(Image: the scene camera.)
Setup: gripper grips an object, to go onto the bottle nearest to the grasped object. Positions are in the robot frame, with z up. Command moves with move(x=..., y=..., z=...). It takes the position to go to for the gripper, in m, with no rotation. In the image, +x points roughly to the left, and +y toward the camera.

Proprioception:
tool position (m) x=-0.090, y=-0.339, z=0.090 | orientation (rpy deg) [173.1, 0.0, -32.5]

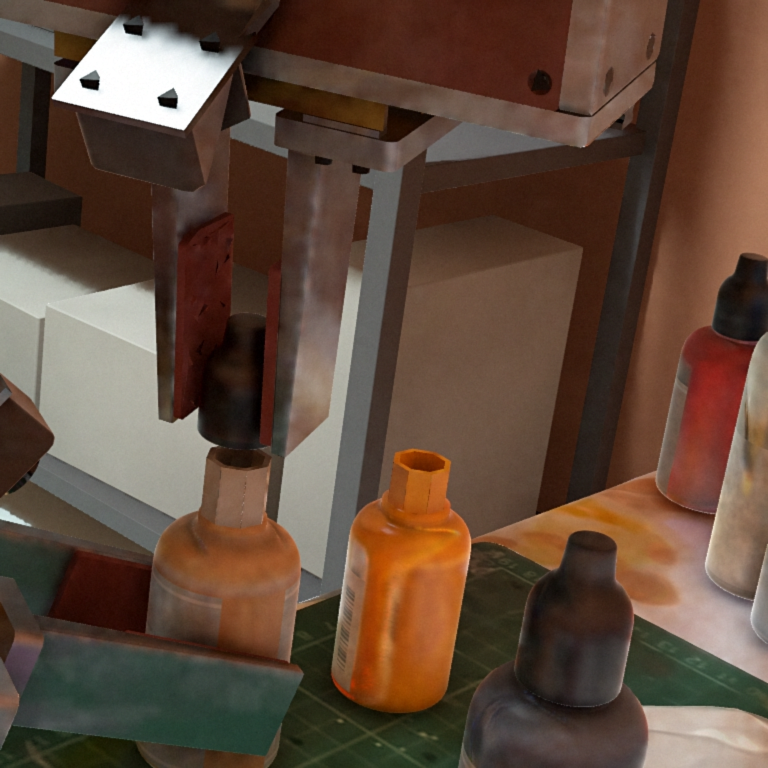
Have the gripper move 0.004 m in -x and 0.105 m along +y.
move(x=-0.094, y=-0.234, z=0.090)
